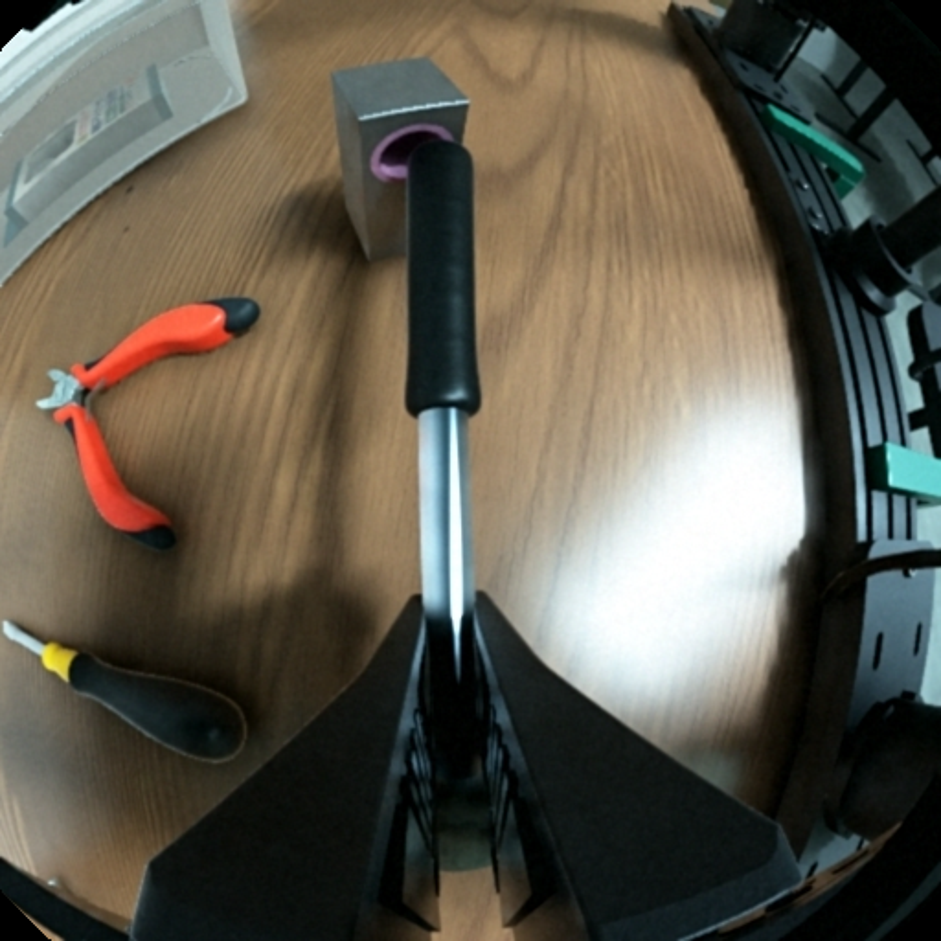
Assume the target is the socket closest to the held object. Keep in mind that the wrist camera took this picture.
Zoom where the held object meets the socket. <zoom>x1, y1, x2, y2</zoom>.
<zoom>340, 70, 640, 370</zoom>
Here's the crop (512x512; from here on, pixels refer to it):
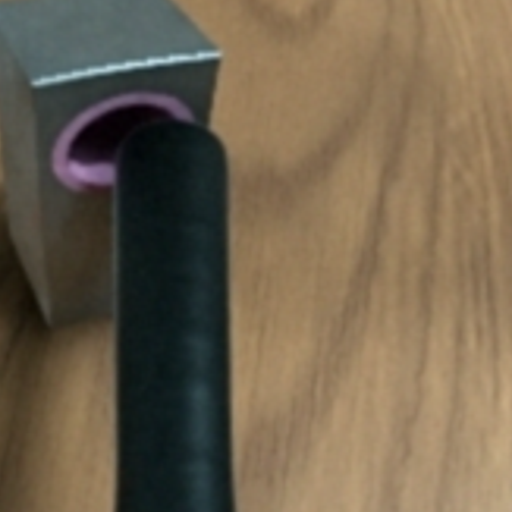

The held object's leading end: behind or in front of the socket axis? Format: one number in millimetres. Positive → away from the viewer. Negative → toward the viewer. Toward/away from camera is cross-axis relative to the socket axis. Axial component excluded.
3.0

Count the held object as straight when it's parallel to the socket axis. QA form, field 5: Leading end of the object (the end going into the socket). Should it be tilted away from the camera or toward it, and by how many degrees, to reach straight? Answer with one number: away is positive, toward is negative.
-10°

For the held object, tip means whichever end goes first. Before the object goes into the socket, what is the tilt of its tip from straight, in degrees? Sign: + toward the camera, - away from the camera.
-10°

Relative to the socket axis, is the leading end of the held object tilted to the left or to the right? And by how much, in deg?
Right, 20°

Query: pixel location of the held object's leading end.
(172, 145)

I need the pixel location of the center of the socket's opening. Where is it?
(124, 144)

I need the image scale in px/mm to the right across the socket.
5.7

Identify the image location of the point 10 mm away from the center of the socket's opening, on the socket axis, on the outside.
(144, 176)

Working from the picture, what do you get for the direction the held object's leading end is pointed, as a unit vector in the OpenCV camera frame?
[-0.03, -0.98, 0.18]

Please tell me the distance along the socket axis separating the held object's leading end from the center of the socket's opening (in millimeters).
3.4 mm

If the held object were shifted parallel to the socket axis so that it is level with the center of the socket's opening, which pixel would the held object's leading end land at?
(165, 135)

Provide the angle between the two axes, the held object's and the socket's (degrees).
22°
